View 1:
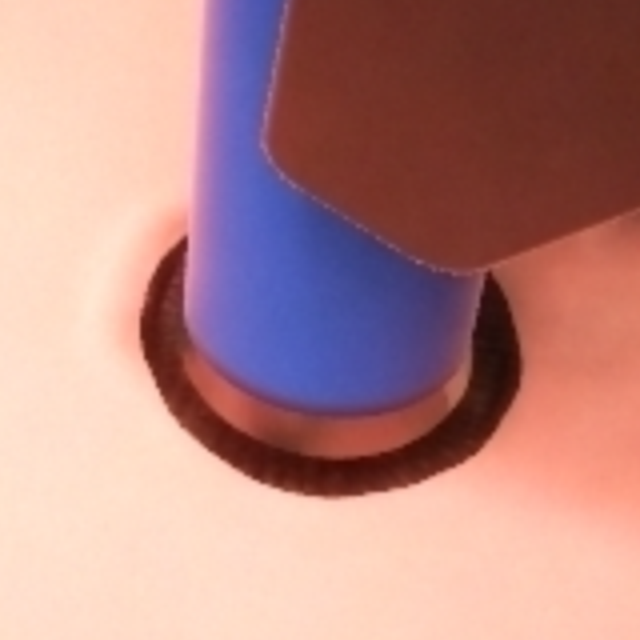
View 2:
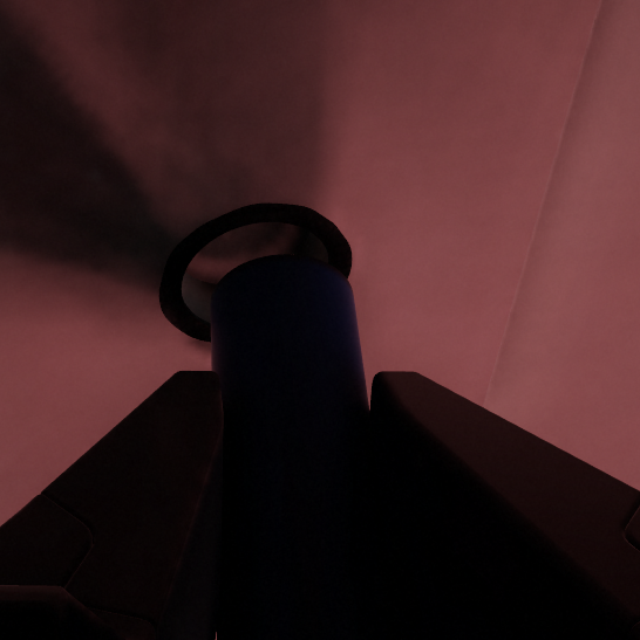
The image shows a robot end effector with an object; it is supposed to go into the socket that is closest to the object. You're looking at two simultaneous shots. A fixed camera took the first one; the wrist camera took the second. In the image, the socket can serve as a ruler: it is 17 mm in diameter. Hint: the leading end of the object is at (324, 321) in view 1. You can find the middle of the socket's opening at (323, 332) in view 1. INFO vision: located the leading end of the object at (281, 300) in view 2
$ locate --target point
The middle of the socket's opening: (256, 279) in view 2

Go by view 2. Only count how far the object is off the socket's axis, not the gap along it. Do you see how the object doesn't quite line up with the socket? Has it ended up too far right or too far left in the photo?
It's ended up too far right.
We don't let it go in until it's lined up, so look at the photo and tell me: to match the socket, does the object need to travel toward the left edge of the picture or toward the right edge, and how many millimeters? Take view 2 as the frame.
Toward the left edge, 1.9 mm
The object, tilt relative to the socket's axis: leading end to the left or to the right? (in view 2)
right
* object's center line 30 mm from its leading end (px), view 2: (300, 543)
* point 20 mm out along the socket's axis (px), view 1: (365, 104)
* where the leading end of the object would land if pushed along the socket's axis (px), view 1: (317, 359)
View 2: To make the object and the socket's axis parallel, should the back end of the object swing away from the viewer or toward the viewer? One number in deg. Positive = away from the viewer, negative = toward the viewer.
0
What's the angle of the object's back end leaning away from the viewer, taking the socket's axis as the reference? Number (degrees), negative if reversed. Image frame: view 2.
0
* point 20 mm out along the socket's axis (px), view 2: (300, 416)
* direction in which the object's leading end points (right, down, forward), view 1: [0.07, 0.75, 0.66]
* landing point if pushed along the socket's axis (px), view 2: (273, 276)
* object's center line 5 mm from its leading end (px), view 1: (333, 255)
